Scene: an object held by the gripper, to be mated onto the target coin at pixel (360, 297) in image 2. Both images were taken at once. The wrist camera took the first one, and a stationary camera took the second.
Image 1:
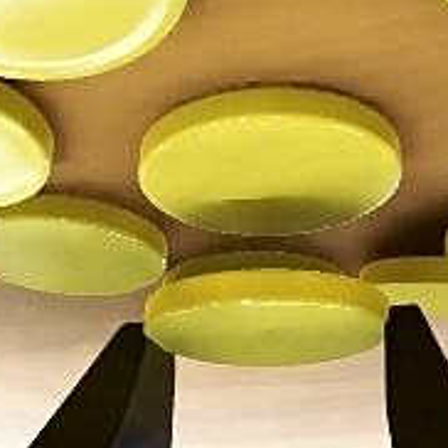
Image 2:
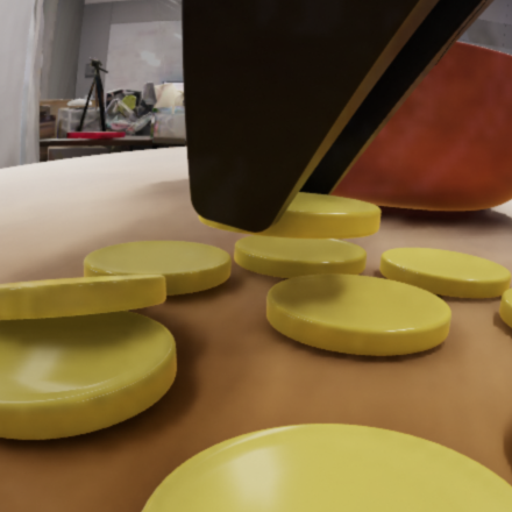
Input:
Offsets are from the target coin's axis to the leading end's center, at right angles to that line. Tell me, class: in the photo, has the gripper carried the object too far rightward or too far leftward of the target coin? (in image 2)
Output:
It has carried it too far leftward.

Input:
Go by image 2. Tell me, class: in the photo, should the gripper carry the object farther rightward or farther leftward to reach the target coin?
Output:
It should carry it farther rightward.

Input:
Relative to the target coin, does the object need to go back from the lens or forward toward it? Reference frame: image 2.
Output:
Forward toward the lens, 5.1 mm.

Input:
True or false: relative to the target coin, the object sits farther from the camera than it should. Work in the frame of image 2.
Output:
True
